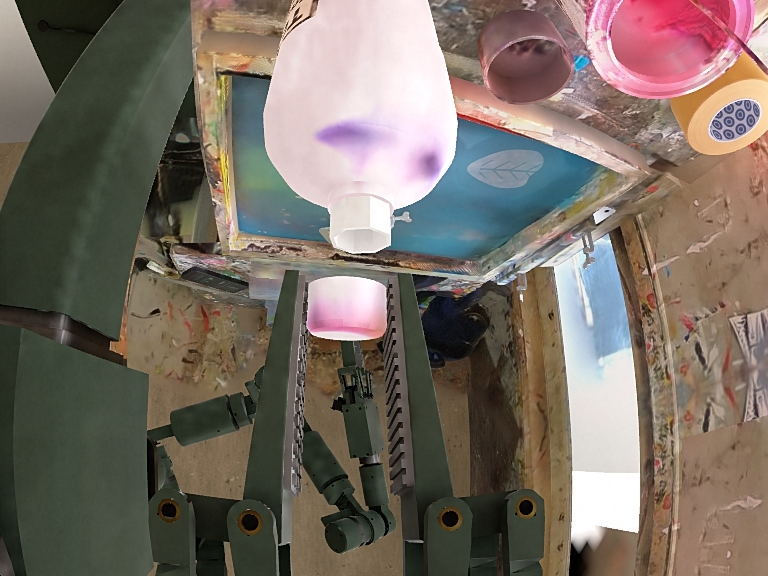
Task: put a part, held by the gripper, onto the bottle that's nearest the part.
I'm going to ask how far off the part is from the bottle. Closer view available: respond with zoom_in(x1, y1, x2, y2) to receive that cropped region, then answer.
zoom_in(280, 190, 440, 350)
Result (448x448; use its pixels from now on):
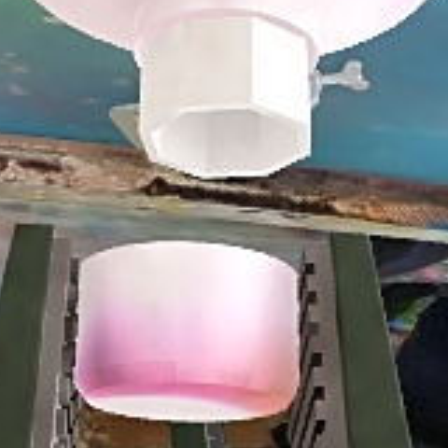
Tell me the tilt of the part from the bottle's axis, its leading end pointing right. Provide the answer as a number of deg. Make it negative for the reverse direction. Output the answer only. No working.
+1
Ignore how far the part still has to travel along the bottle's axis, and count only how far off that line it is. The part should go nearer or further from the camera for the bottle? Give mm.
Nearer, 4 mm.
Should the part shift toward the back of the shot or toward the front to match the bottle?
Toward the front
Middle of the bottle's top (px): (225, 143)
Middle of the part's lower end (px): (188, 278)
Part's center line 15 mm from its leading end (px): (186, 396)
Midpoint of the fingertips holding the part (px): (188, 308)
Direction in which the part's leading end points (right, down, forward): [-0.01, -0.95, 0.32]
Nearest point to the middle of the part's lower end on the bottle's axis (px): (225, 267)
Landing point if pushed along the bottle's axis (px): (190, 157)
